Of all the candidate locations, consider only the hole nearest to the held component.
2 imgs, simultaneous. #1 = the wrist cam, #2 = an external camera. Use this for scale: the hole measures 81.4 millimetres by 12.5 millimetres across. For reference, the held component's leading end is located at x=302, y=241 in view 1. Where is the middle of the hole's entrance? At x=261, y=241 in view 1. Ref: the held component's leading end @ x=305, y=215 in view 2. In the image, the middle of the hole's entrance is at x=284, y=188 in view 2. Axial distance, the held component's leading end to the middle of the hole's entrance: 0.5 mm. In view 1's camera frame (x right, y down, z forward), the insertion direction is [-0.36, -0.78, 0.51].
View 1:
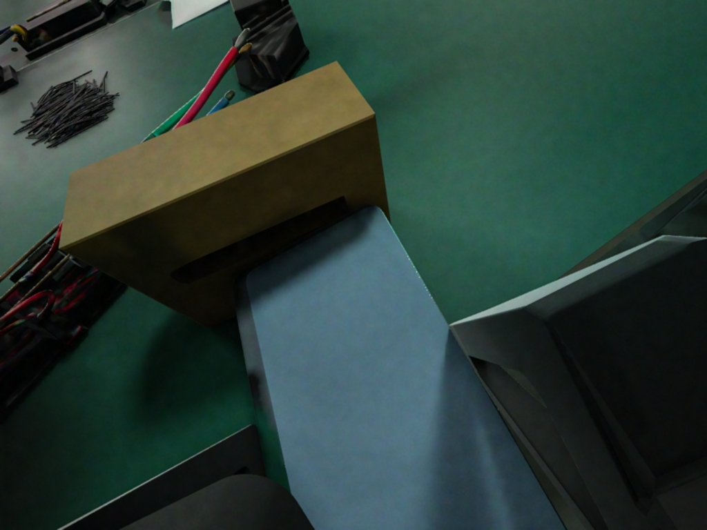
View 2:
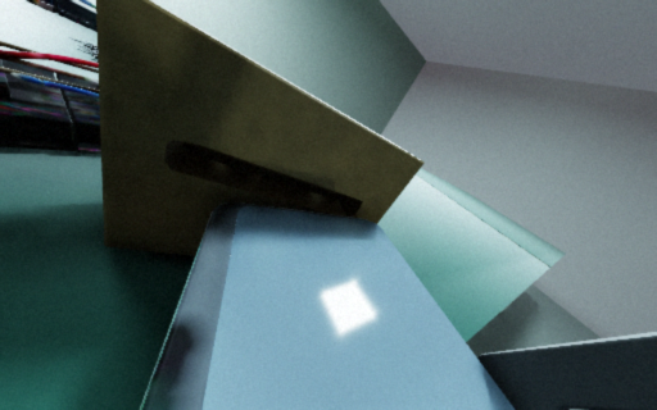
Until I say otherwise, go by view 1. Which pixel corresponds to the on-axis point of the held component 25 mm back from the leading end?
x=318, y=285
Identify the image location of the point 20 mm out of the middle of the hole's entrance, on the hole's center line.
x=272, y=278
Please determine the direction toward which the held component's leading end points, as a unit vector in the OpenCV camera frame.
[-0.35, -0.77, 0.53]
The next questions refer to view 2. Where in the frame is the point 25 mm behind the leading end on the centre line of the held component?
x=317, y=254
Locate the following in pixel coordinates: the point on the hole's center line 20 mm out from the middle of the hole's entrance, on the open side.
x=288, y=217
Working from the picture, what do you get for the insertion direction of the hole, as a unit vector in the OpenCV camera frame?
[-0.26, -0.57, 0.78]
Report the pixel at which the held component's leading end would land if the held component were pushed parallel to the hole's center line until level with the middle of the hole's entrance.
x=305, y=215
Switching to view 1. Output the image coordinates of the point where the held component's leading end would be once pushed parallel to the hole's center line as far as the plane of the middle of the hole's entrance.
x=302, y=240
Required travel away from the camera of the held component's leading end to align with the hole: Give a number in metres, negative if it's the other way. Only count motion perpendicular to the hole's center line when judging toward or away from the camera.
-0.0077
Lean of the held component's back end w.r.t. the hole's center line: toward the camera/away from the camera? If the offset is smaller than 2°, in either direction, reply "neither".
neither
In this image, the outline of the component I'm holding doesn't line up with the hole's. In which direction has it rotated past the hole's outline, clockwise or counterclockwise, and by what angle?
Counterclockwise, 8°.
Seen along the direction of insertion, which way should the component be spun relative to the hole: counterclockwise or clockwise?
It should be spun clockwise.
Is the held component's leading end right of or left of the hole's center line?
right
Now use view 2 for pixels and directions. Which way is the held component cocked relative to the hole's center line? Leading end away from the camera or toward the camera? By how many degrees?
away, 1°
